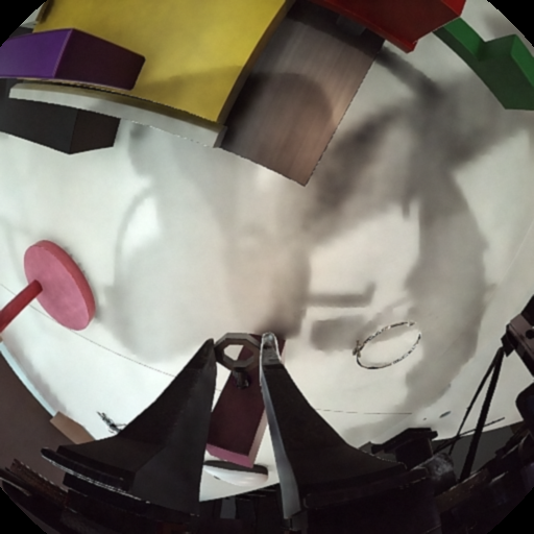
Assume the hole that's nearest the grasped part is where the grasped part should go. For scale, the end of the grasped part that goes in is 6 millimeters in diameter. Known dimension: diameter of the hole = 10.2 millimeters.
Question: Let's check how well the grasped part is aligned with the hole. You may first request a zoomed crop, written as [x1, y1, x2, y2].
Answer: [190, 320, 300, 430]
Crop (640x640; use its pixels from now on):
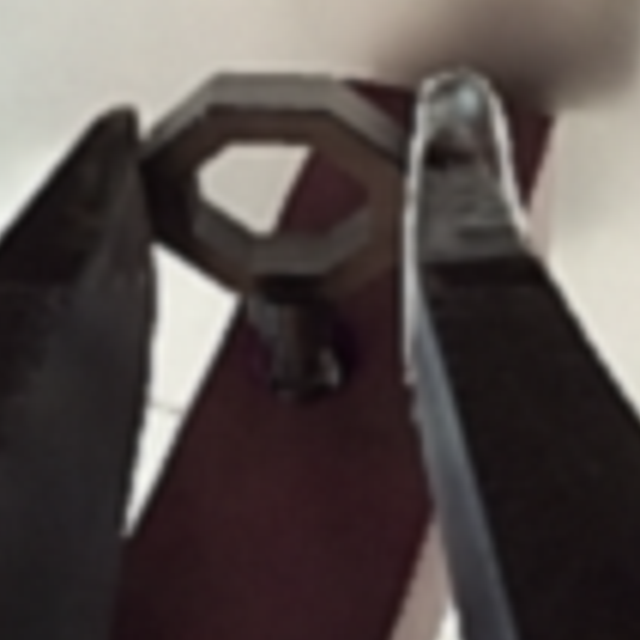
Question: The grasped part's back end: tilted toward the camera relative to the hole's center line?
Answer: No
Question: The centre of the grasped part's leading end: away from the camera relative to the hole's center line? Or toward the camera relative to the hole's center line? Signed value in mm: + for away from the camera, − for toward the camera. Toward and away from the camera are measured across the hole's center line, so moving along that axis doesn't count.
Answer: -7.3
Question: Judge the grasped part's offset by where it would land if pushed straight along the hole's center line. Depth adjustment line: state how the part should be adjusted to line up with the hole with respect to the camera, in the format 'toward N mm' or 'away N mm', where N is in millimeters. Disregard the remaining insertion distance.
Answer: away 7.3 mm
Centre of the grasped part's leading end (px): (305, 395)
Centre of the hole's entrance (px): (305, 352)
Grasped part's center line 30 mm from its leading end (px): (277, 154)
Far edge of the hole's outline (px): (298, 311)
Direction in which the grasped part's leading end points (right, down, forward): [0.01, 0.92, 0.39]
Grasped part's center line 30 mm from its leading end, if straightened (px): (268, 186)
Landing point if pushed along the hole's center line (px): (309, 417)
